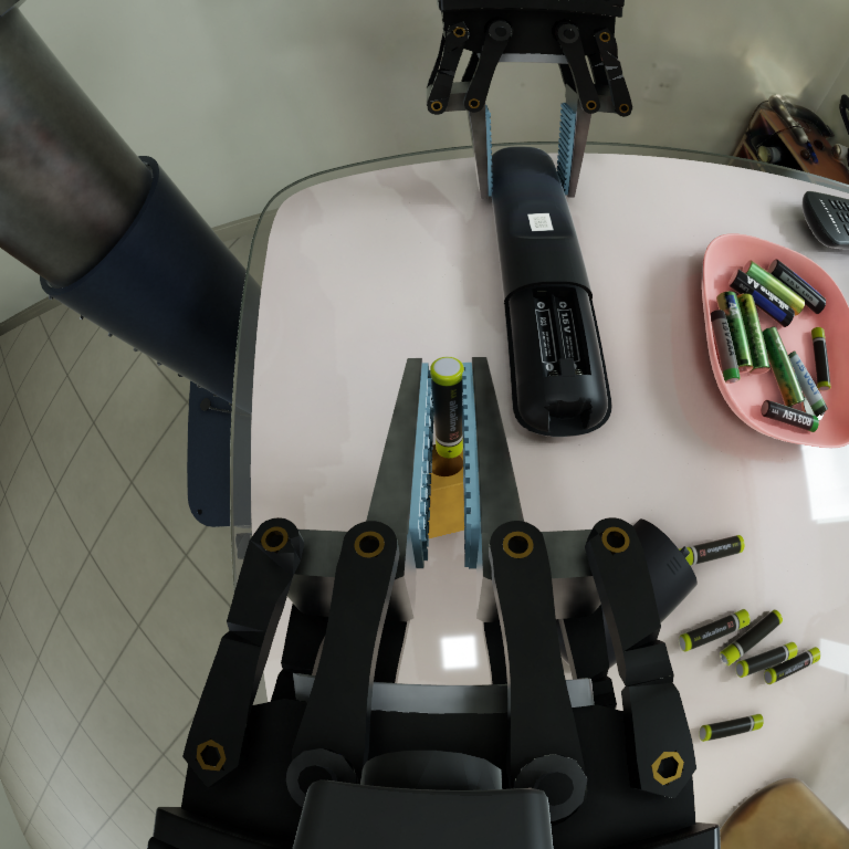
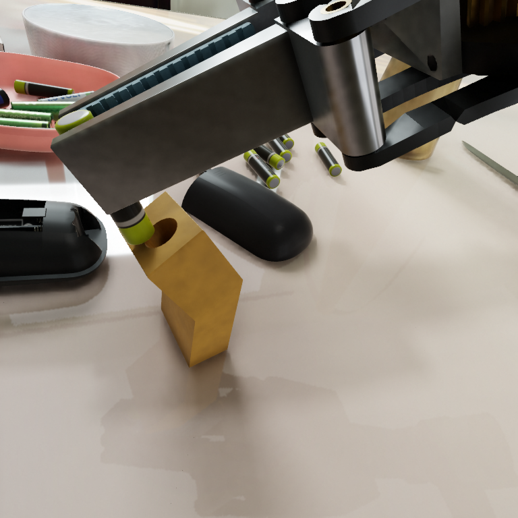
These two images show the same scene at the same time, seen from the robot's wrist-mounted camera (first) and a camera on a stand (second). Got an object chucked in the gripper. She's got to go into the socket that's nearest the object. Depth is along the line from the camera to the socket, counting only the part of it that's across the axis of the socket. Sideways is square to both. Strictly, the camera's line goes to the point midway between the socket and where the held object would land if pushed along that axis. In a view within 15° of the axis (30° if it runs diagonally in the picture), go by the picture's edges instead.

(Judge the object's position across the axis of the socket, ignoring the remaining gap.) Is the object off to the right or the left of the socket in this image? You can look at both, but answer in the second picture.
The left
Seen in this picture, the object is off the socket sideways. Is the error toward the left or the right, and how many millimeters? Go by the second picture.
Toward the left, 6 mm
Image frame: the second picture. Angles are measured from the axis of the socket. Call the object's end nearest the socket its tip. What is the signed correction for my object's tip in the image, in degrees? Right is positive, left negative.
12°
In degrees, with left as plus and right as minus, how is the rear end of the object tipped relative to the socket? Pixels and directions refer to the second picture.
-12°
